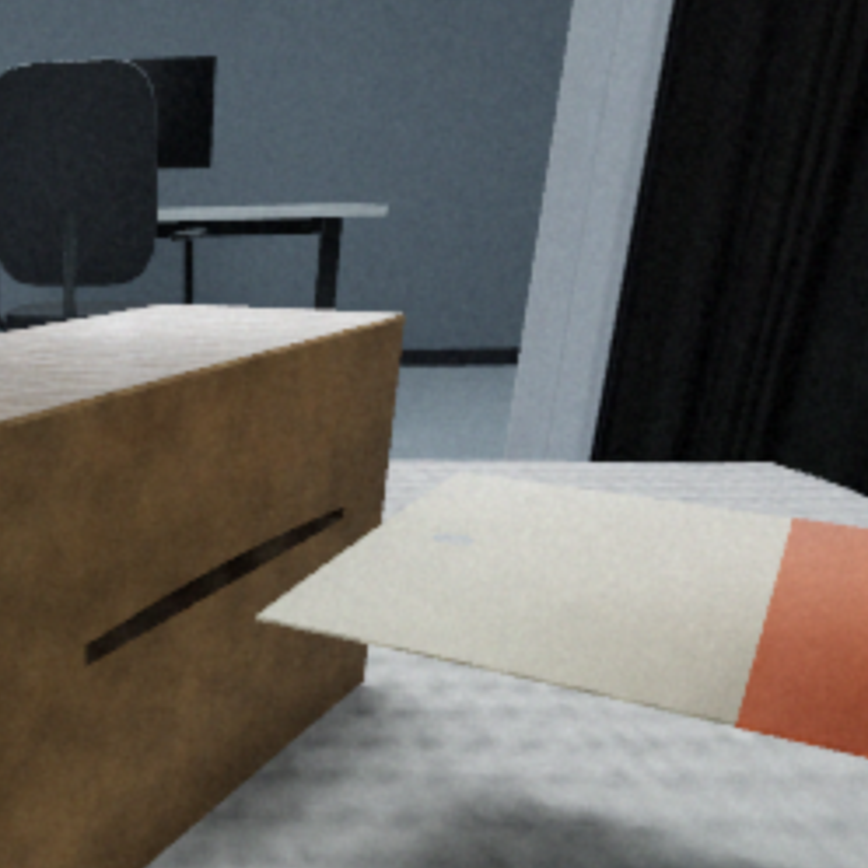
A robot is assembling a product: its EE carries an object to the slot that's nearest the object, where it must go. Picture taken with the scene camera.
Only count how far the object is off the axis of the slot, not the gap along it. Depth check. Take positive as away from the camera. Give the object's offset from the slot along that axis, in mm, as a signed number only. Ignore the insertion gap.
-1.8
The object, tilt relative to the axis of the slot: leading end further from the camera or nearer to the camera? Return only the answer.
nearer
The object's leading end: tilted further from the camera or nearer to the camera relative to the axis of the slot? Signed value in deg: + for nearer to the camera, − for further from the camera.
2
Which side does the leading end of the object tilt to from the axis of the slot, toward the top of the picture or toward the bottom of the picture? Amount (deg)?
1° up
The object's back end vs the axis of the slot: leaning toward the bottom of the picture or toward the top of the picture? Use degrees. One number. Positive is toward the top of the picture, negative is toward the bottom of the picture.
-1
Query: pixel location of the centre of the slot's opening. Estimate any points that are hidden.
(237, 567)
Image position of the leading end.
(377, 530)
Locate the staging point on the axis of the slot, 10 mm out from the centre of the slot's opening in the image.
(311, 581)
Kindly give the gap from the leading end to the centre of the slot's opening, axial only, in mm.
17.3
